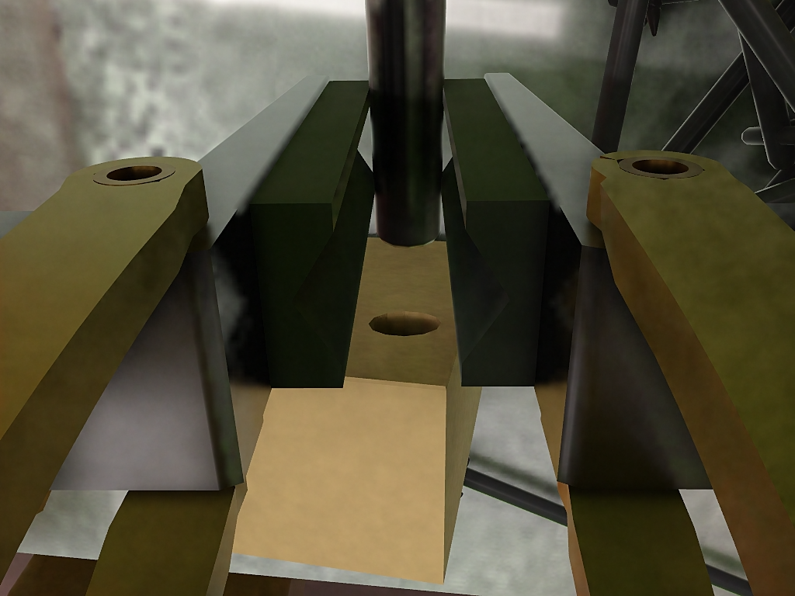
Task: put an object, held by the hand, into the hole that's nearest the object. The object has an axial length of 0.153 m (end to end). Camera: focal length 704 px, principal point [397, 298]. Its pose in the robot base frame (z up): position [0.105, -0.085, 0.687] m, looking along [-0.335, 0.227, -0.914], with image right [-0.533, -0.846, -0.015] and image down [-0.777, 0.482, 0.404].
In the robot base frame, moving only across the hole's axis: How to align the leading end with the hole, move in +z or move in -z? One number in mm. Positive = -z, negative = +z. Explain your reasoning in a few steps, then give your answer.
Move right ≈ -0.9 mm, along [-0.52, -0.85, -0.01]
Move away from the camera ≈ -1.7 mm, along [0.00, 0.01, -1.00]
z: -0.9 × -0.01 + -1.7 × -1.0 = 1.7 mm
Final answer: -1.7
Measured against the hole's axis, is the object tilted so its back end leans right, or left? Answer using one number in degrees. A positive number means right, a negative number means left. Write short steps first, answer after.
Leading end at [408, 236]
30 mm back along its center line: [406, 88]
If it were straight, that would be at [406, 76]
The difference has a component of 0.3 px left
At about 5.77 px/mm, that's 0.3 / 5.77 = 0.1 mm
Its back end leans asin(0.1 / 30) = 0° that way
Final answer: 0
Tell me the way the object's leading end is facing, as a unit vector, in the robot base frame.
[-0.83, 0.50, -0.26]
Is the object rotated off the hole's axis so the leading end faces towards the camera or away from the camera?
away
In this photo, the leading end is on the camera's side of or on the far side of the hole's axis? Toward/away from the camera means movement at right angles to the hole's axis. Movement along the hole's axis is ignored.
far side
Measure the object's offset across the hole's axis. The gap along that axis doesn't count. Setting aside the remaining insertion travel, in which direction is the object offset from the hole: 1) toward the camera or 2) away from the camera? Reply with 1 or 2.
2
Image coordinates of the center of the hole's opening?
[404, 323]
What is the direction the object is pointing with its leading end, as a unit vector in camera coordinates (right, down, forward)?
[0.02, 0.78, 0.62]
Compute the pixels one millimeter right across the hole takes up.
4.9
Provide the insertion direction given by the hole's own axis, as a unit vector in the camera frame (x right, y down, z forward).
[0.02, 0.91, 0.40]
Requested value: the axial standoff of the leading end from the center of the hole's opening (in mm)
17.9
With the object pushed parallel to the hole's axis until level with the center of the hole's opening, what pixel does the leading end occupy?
[409, 319]
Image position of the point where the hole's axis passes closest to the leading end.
[403, 239]
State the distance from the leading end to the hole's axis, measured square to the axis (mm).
1.9
